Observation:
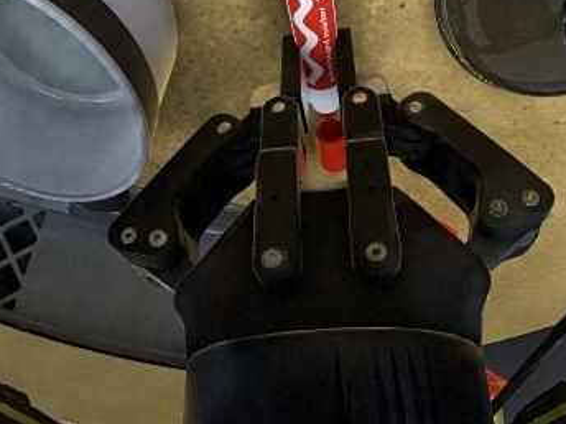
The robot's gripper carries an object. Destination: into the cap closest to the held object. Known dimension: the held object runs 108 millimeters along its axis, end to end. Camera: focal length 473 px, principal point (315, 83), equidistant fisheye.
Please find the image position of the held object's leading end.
(329, 117)

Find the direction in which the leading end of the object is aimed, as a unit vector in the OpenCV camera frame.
[0.13, 0.71, 0.70]

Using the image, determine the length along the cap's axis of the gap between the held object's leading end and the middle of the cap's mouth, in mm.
12

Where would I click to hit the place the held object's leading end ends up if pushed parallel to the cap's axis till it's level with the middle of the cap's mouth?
(331, 134)

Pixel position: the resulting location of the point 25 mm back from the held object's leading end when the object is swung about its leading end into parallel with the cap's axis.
(322, 78)

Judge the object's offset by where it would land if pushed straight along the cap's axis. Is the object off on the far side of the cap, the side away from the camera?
No
